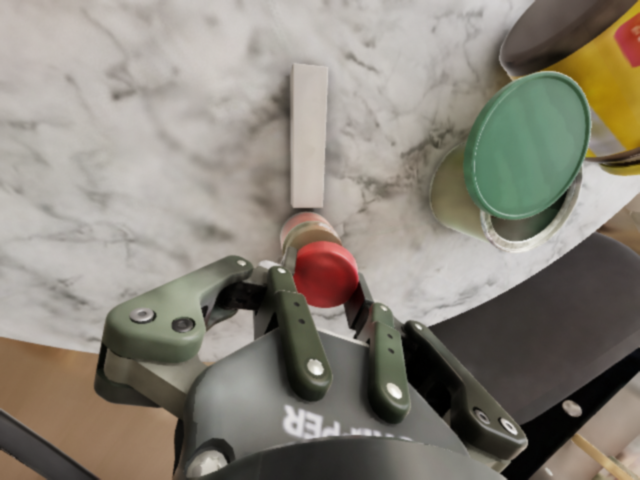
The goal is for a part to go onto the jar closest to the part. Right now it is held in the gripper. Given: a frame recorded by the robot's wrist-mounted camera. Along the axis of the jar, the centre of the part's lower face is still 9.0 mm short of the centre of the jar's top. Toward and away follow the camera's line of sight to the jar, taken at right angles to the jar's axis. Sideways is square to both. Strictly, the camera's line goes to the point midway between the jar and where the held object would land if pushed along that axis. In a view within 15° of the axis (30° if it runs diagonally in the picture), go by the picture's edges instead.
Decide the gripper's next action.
Swing the part's rear end 17° right, pivoting on its leading end. Shift the part 0.9 mm left and 6.8 mm closer to the camera. Then guide it straight on.
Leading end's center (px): (324, 270)
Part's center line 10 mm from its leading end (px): (323, 279)
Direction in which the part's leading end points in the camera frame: [0.04, -0.44, 0.89]
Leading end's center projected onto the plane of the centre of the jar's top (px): (321, 265)
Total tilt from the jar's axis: 17°
